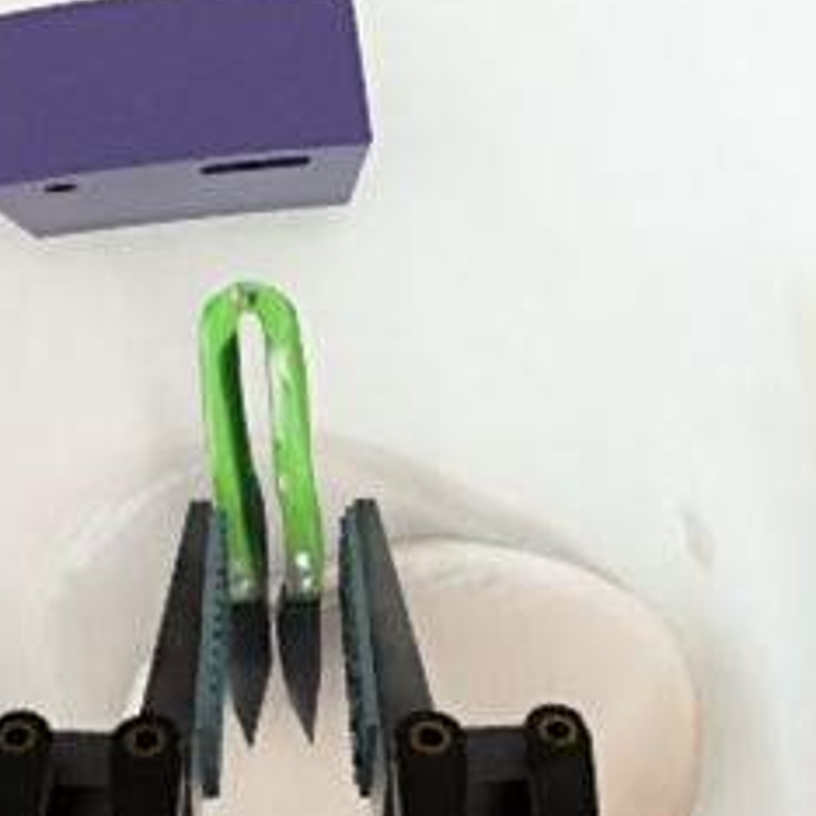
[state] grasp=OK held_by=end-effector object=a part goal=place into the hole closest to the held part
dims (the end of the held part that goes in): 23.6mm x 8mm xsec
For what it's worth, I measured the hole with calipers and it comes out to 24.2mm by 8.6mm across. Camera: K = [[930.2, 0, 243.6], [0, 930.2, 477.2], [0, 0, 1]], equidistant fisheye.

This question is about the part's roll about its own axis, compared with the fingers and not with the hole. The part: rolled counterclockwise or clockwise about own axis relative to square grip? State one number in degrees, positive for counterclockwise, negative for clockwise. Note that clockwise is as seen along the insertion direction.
-2
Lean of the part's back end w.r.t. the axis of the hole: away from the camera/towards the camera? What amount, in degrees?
0°
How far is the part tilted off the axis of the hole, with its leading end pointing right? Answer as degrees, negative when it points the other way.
0
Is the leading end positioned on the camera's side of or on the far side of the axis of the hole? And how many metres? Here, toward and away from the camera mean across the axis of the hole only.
Hard to tell from this view: somewhere between 0.0050 m to the camera's side and 0.0080 m to the far side. A closer look or another angle would help.
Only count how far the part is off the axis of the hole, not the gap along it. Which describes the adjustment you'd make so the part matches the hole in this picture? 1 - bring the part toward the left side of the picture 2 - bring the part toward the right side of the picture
2
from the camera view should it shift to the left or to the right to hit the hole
to the right
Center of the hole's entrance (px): [254, 165]
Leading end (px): [243, 283]
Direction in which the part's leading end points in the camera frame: [-0.10, -0.99, -0.07]
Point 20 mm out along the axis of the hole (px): [263, 253]
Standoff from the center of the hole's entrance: 0.0256 m
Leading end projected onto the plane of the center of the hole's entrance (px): [232, 170]
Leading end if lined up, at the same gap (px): [266, 279]
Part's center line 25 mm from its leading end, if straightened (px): [254, 396]
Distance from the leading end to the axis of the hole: 0.0056 m
